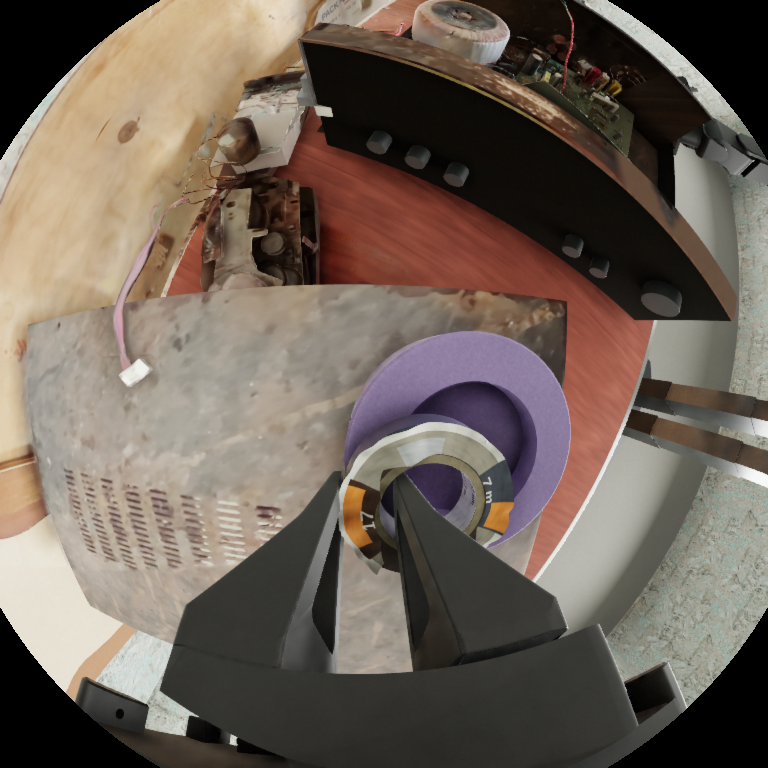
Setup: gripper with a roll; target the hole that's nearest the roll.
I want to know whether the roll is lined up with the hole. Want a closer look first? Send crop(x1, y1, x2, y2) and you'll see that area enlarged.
crop(240, 310, 620, 690)
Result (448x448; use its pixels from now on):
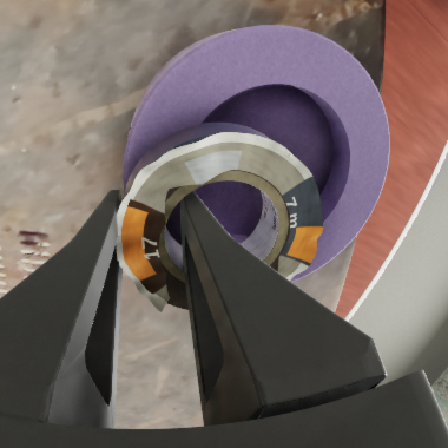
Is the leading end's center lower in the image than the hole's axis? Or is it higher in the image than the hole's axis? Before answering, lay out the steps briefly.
Leading end at [213, 210], hole at [272, 174]
Gap along the axis ≈ 2.9 mm
Pushed straight in, it lands at [212, 206]
Its miss has a component of 28.8 px down in the image
Scale that way ≈ 2.66 px/mm
Offset = 28.8 / 2.66 = 10.8 mm
=> Lower
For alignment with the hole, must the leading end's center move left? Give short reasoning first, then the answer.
Leading end at [213, 210], hole at [272, 174]
Gap along the axis ≈ 2.9 mm
Pushed straight in, it lands at [212, 206]
Its miss has a component of 58.0 px left
Scale that way ≈ 2.81 px/mm
Offset = 58.0 / 2.81 = 20.6 mm
=> No
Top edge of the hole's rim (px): [276, 83]
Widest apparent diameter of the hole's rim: 179 px
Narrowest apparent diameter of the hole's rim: 156 px
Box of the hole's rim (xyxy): [181, 84, 350, 252]
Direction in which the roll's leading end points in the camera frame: [-0.04, -0.09, 1.00]
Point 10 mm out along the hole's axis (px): [281, 185]
